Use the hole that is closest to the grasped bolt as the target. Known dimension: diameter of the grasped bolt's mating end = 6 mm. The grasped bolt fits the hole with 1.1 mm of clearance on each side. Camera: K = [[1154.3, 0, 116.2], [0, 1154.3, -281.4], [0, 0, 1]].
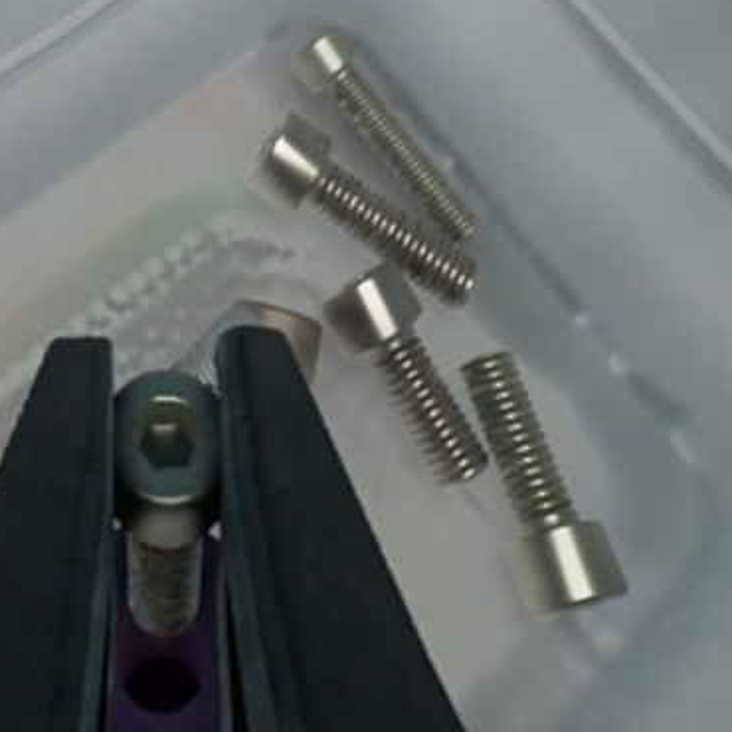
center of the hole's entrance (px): (160, 653)
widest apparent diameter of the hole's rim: 116 px
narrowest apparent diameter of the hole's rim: 93 px
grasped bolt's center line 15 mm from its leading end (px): (165, 513)
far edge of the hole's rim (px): (159, 597)
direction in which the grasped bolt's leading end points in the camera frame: [0.01, 0.85, 0.52]
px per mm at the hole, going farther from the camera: 14.1
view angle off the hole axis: 15 degrees
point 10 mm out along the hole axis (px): (159, 614)
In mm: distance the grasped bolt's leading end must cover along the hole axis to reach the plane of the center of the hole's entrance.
Hard to tell when looking along the axis: probably 0 to 12 mm. A side view would help.
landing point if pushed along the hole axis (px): (164, 627)
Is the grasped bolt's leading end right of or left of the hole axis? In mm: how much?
0 mm
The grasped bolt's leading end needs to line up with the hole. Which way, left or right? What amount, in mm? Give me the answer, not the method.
0 mm
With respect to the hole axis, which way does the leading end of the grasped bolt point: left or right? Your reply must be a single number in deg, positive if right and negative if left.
-1
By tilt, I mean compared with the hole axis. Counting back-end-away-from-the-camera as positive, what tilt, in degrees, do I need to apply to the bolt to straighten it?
-5 degrees
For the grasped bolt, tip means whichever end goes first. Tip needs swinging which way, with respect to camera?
Away from the camera.
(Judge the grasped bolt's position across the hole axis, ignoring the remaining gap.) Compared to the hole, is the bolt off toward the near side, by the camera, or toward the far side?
Toward the far side, 2 mm.
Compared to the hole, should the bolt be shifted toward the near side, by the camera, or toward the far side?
Toward the near side, 2 mm.
